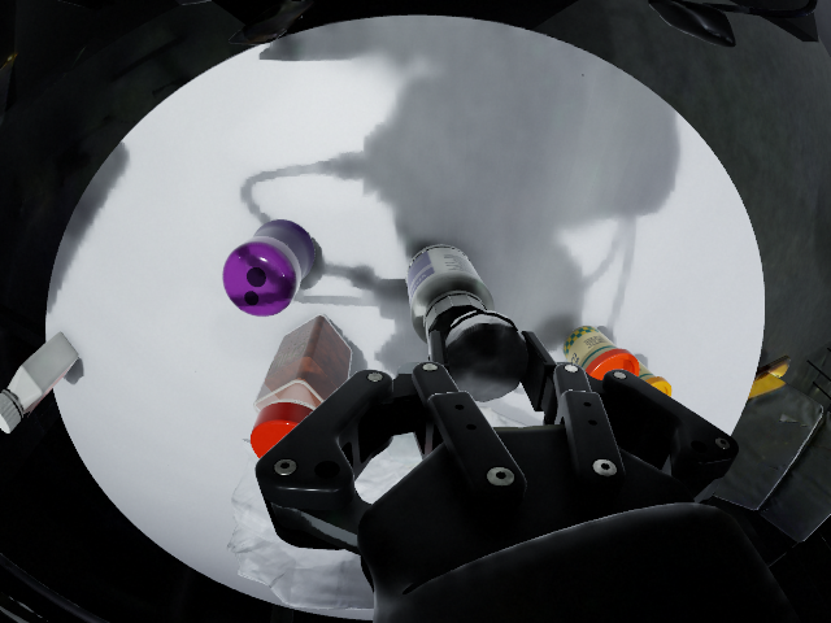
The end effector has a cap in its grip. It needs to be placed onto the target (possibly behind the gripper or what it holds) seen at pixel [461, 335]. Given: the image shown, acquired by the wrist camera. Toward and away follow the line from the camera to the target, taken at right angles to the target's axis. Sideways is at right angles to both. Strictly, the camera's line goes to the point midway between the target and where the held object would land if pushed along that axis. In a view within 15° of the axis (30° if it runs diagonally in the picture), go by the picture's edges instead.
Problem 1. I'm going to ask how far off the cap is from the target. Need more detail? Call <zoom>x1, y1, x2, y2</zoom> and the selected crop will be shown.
<zoom>380, 280, 530, 430</zoom>
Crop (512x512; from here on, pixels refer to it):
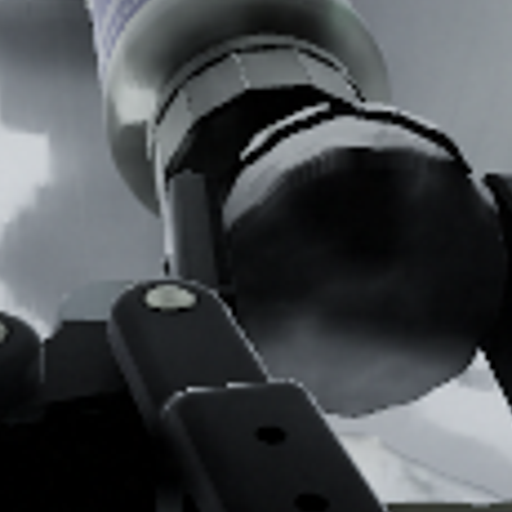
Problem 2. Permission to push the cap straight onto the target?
No. Swing the cap's tail end 11° further from the camera, pivoting on its leading end. Shift the cap 6.3 mm to the left and 3.6 mm nearer to the camera. Then push it straight on.
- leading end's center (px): (346, 241)
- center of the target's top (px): (277, 189)
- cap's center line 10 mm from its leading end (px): (359, 271)
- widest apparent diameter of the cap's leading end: 288 px
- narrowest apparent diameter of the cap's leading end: 259 px
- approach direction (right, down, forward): [-0.07, -0.45, 0.89]
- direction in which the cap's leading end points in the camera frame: [0.00, -0.29, 0.96]
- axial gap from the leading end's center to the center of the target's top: 13.1 mm
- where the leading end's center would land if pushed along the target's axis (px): (325, 192)
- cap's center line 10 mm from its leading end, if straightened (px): (363, 282)
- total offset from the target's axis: 7.2 mm
